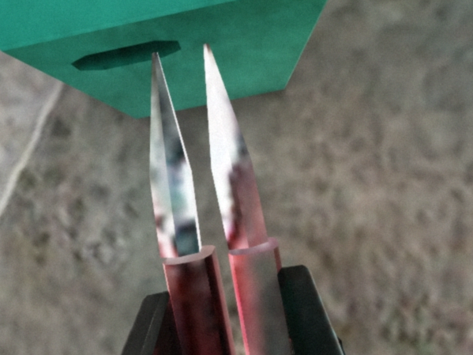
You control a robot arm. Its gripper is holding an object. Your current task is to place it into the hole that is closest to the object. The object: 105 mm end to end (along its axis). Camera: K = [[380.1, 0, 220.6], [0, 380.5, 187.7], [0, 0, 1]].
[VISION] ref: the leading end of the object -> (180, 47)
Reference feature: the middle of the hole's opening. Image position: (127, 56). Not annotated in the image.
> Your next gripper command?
Shift the object 10.8 mm left and 2.3 mm farther from the camera. Then guide it straight in.
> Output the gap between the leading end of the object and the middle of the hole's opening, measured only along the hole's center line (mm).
0.7 mm
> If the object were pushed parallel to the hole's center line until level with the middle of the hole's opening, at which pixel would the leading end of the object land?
(179, 44)
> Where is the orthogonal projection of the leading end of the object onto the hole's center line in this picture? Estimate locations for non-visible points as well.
(127, 59)
